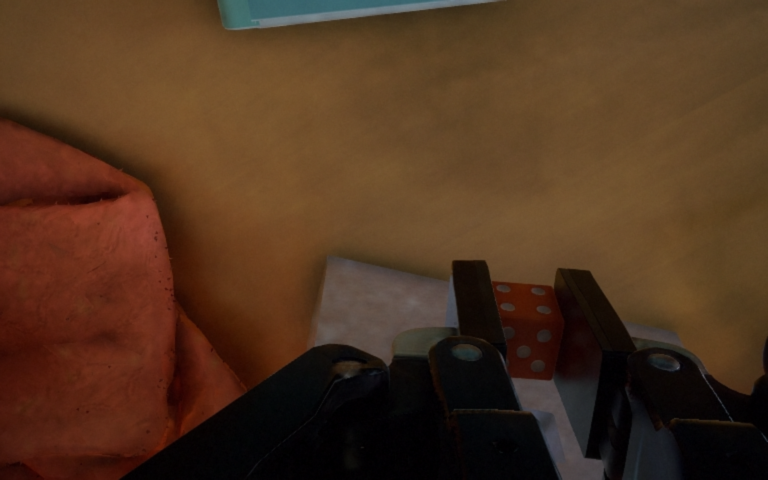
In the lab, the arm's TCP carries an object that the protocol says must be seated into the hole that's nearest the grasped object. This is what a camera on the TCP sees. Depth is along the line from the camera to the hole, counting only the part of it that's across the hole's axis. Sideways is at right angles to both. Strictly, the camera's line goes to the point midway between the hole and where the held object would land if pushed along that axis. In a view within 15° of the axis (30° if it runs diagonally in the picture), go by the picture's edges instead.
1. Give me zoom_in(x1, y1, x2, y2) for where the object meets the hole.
zoom_in(360, 180, 660, 480)
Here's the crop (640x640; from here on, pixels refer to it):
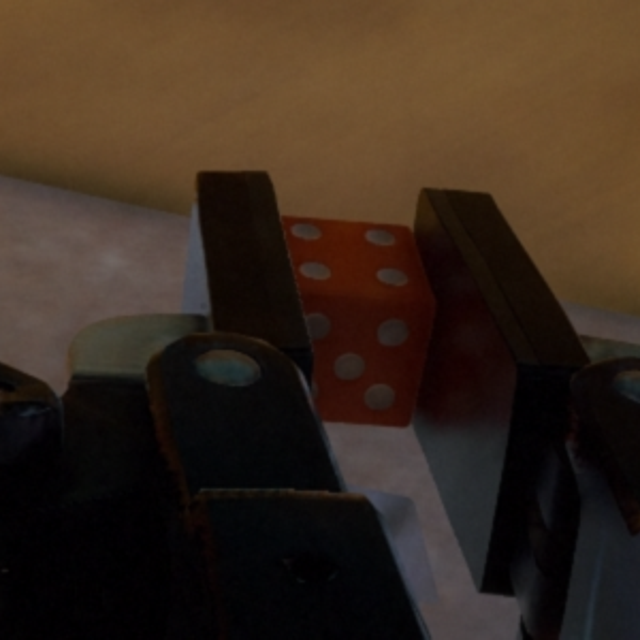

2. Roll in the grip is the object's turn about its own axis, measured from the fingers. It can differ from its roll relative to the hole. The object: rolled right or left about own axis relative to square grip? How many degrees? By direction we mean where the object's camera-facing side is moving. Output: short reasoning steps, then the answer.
Across its leading end, its midline runs from (251, 376) to (398, 387)
Square in the fingers, that would run from (251, 376) to (398, 387)
So it's rolled about 0°
So: 0°

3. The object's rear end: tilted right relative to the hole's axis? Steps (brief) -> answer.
Leading end at (325, 381)
10 mm back along its center line: (341, 296)
If it were straight, that would be at (357, 300)
The difference has a component of 16.5 px left
At about 10.55 px/mm, that's 16.5 / 10.55 = 1.6 mm
Its rear end leans asin(1.6 / 10) = 9° that way, so its leading end points right
So: no
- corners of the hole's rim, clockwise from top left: (268, 468), (413, 498), (441, 606), (284, 574)
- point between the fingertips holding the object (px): (332, 272)
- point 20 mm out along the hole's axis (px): (417, 382)
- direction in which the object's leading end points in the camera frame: [-0.08, 0.89, 0.45]
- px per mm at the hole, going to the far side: 5.8
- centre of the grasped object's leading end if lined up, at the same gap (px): (406, 409)
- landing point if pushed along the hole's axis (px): (274, 508)
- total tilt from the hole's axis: 9°
